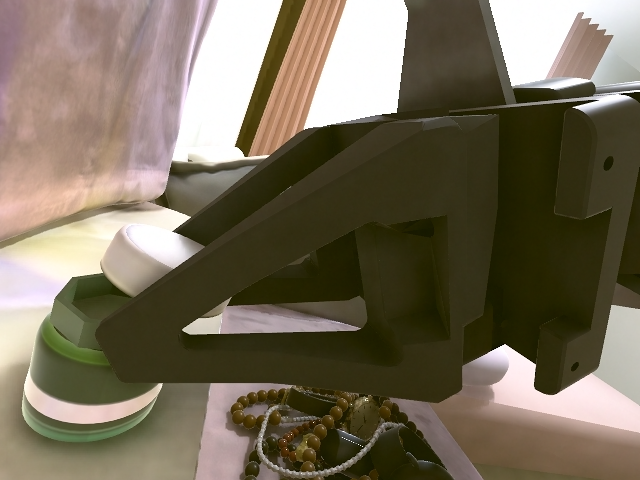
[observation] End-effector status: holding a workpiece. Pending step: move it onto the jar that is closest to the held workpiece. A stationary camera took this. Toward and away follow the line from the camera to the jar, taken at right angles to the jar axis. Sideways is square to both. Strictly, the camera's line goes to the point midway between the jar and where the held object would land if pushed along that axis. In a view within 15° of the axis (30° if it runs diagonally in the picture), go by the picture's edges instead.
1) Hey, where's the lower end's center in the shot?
[168, 283]
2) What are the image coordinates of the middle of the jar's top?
[125, 296]
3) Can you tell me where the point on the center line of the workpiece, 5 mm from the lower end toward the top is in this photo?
[177, 267]
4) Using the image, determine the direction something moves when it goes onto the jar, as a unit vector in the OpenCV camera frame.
[-0.37, 0.91, 0.19]
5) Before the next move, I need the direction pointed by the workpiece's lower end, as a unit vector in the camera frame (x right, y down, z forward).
[-0.50, 0.86, 0.08]
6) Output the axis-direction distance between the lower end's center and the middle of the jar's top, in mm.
3.7 mm
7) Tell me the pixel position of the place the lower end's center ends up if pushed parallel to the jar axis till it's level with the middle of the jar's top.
[164, 296]
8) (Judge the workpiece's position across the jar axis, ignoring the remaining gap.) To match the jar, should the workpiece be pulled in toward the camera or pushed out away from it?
Pulled in
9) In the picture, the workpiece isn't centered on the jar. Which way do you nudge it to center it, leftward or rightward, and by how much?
Leftward, 8.4 mm
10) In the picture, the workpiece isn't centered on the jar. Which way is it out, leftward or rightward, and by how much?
Rightward, 8.4 mm
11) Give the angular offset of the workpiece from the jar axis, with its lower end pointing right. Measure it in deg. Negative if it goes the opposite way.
-10
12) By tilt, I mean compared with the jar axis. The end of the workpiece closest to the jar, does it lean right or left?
It leans left.
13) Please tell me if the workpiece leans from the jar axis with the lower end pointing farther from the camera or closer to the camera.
closer
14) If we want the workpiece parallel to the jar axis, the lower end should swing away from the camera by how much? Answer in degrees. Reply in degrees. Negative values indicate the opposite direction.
2
